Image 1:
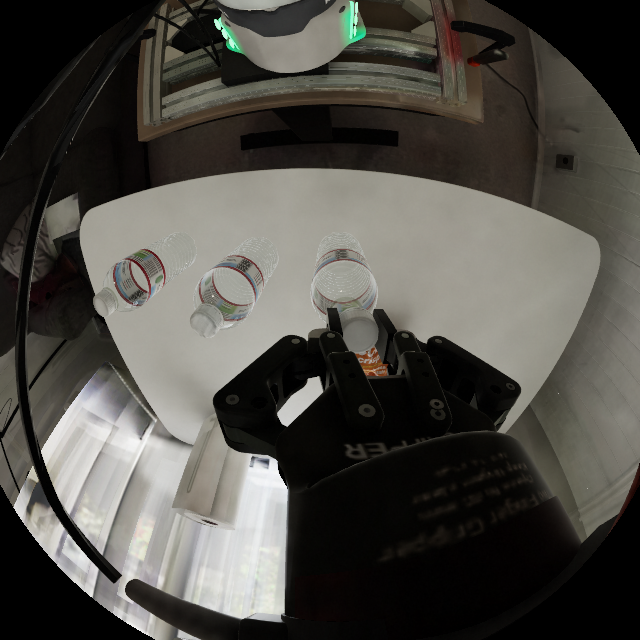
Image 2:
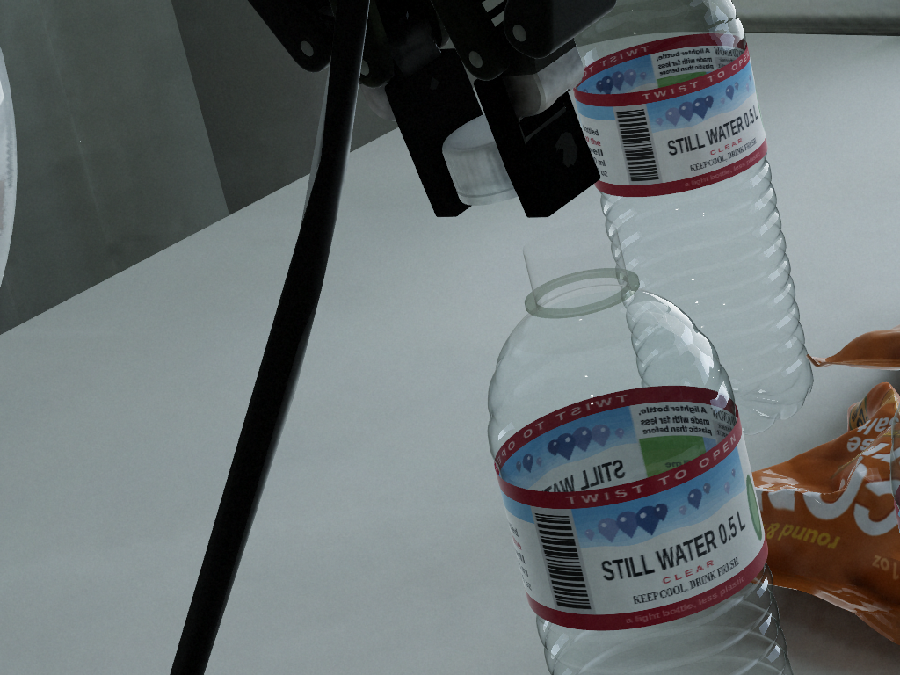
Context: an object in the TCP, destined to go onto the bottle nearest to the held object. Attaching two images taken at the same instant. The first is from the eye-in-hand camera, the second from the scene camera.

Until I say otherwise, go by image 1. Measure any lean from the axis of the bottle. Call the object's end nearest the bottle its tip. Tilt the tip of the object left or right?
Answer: Right
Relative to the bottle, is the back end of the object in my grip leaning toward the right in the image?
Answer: Yes
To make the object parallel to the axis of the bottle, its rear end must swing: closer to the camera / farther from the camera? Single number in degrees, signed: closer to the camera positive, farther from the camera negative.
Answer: -6
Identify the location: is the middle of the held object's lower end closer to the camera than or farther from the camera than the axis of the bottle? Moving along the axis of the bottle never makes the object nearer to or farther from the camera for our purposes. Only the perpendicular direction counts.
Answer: Closer
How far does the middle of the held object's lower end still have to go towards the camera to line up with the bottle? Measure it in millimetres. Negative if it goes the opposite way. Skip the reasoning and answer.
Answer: -10.0
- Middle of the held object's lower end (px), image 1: (355, 325)
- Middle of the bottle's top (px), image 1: (346, 313)
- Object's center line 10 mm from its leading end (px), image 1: (357, 332)
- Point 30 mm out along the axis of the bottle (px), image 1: (347, 334)
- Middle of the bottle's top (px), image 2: (581, 289)
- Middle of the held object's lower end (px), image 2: (512, 178)
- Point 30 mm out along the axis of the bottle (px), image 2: (555, 179)
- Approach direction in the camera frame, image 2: [0.23, 0.91, 0.34]
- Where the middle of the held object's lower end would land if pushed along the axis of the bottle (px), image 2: (542, 305)
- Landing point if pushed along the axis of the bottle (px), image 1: (351, 302)
